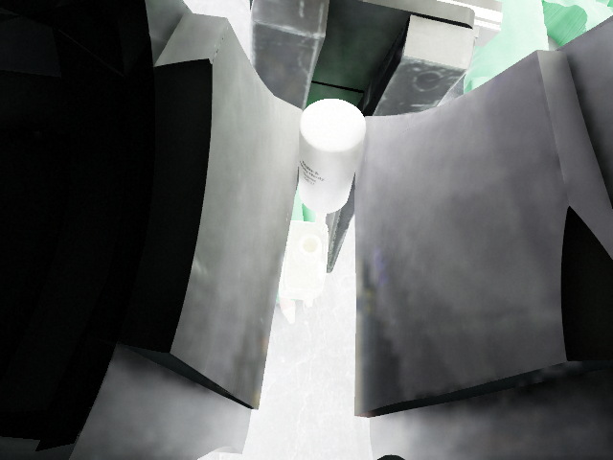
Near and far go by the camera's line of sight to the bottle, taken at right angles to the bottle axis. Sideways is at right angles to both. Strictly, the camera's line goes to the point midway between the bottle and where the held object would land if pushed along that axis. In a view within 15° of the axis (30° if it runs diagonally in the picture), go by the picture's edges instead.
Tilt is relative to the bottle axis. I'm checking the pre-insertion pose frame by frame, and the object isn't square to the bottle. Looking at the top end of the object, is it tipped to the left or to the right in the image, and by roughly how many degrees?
To the left, about 7°
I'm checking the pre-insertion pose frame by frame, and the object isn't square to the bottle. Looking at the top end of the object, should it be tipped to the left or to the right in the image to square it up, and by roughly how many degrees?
To the right, about 7°
